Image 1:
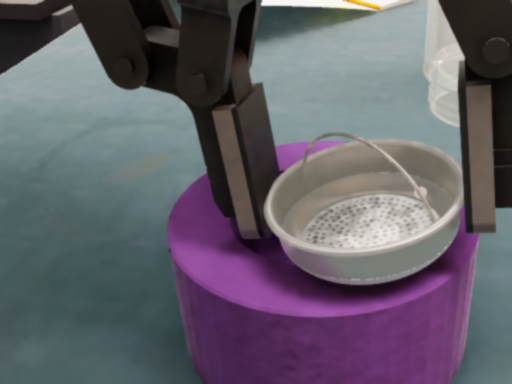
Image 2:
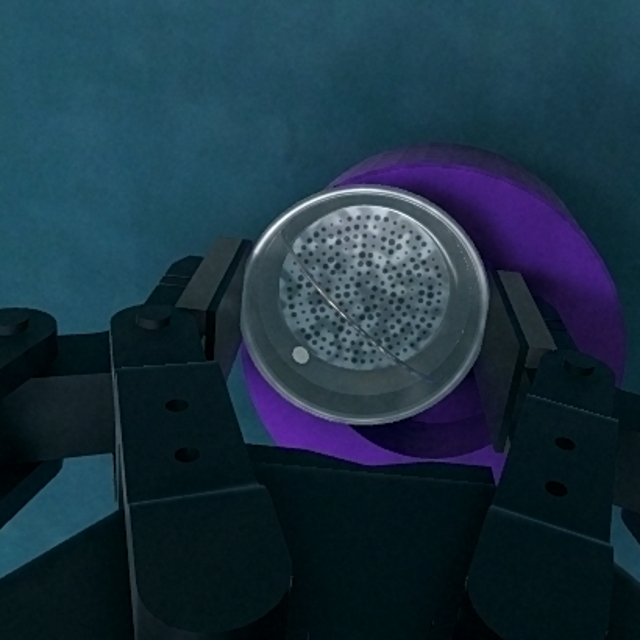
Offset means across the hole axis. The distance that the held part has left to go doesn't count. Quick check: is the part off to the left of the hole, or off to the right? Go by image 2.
It's off to the left.
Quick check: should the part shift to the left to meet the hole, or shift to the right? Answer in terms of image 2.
It should shift to the right.
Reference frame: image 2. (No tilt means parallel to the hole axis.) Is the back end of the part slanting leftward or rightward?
It slants rightward.
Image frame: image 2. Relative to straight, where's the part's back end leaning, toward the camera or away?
It's leaning toward the camera.
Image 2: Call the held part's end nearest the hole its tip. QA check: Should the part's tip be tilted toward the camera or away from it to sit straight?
The tip should be tilted 4° toward the camera.
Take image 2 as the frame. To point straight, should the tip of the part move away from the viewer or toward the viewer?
toward
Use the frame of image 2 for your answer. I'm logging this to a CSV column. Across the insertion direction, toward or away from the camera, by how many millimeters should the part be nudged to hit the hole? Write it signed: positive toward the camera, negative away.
-12.6
